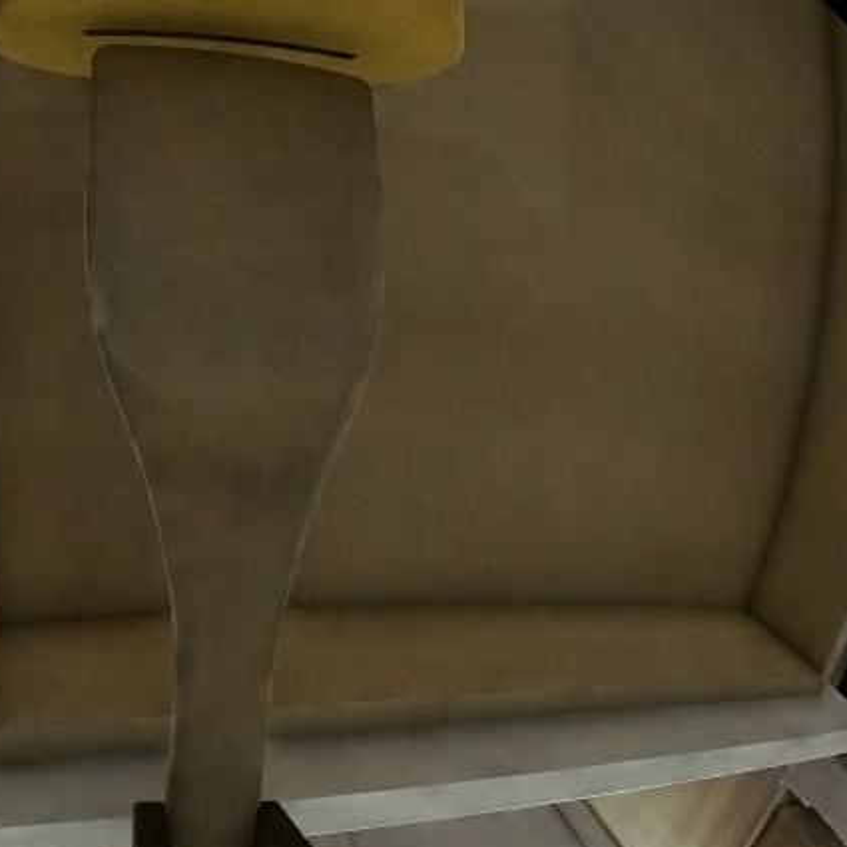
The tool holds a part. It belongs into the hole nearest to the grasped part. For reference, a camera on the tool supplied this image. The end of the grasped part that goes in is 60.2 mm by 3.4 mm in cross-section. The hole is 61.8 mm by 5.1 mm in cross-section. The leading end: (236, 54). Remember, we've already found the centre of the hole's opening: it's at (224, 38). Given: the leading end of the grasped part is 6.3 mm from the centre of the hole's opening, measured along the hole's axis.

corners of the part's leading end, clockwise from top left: (105, 40), (361, 73), (356, 79), (104, 46)
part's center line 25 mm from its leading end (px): (239, 146)
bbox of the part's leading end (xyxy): [104, 40, 361, 79]
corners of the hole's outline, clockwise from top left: (82, 29), (359, 55), (351, 60), (80, 35)
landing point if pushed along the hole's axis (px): (235, 29)
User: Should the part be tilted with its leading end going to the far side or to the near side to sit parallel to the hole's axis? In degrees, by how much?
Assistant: 16.0 degrees to the near side
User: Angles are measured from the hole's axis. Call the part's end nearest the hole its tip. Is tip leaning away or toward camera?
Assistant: away
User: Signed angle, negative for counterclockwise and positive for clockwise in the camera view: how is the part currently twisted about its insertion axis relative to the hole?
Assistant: -3.1°
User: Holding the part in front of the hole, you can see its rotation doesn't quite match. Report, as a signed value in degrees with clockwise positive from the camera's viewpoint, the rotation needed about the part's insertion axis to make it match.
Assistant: +3.1 degrees
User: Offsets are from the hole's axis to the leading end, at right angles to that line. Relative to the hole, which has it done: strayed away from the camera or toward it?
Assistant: toward
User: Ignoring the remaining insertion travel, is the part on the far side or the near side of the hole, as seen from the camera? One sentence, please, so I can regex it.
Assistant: It is on the near side.
